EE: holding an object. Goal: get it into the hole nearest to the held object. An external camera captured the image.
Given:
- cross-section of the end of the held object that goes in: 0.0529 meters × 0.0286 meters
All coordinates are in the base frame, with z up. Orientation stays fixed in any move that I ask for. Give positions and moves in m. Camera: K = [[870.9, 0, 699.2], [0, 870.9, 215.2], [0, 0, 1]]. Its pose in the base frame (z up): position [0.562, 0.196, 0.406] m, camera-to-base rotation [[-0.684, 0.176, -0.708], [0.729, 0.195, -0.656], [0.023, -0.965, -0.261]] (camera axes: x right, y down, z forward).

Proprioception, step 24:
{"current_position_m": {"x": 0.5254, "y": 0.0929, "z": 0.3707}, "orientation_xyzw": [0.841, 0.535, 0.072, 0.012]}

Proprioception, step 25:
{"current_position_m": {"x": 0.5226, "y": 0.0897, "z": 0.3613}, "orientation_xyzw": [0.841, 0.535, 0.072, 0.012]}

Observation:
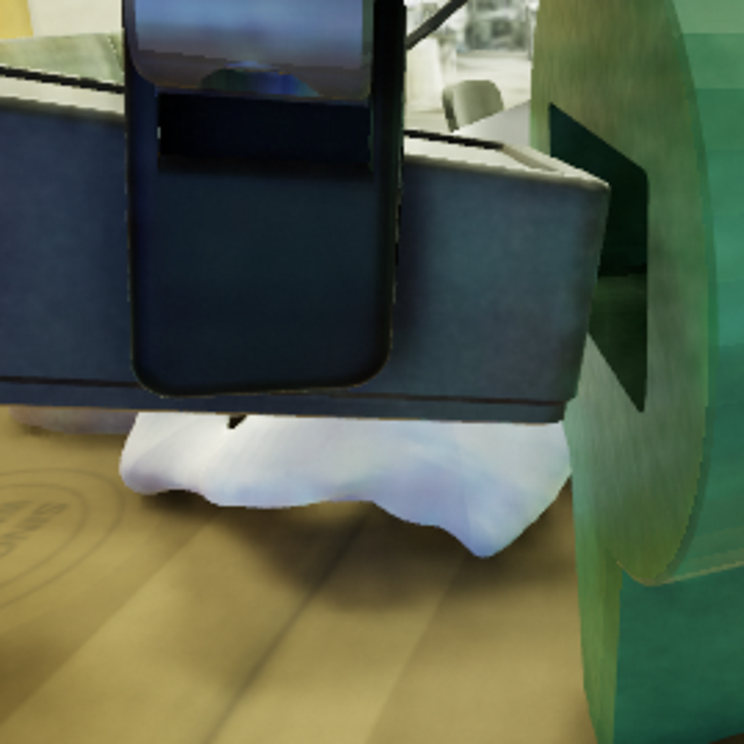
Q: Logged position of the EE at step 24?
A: {"x": 0.5254, "y": 0.0929, "z": 0.3707}
